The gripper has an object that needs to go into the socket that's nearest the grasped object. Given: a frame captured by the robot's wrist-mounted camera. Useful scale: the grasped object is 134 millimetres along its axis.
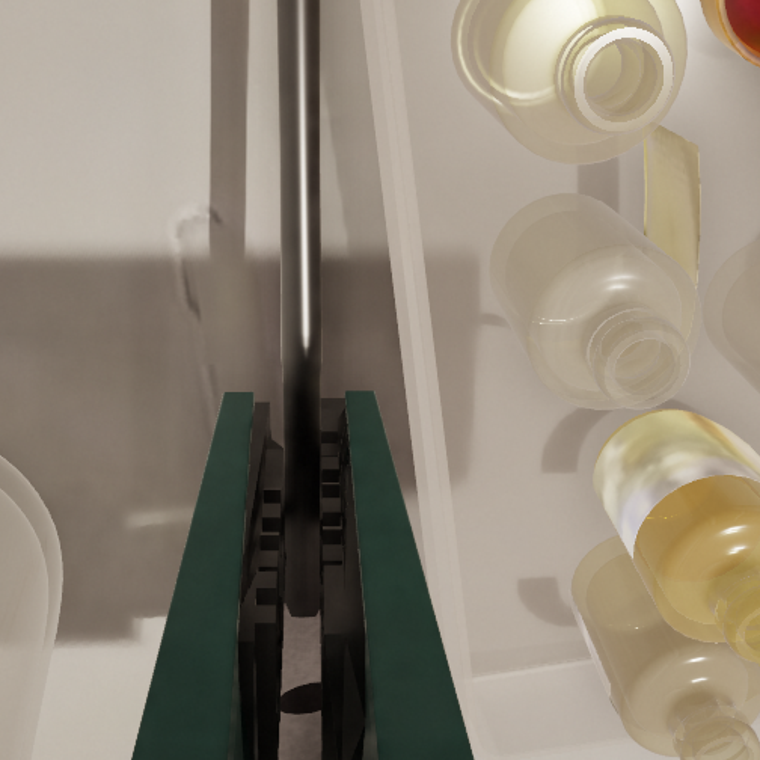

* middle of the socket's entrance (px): (310, 697)
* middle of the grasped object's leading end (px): (304, 616)

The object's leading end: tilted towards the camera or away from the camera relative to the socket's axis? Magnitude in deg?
towards, 8°

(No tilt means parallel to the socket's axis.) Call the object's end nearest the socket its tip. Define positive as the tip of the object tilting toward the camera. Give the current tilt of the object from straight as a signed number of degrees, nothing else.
8
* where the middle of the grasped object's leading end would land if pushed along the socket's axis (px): (312, 662)
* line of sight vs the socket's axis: 48°
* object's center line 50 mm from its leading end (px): (301, 288)
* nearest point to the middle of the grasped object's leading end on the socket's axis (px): (301, 650)

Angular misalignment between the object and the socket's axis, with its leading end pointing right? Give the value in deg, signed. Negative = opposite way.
-9

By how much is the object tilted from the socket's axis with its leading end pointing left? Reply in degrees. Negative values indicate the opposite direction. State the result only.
9

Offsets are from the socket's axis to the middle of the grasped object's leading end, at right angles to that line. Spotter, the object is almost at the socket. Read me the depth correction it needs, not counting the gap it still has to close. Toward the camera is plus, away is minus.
+7.6 mm
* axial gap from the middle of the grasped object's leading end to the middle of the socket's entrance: 9.0 mm
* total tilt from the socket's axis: 12°
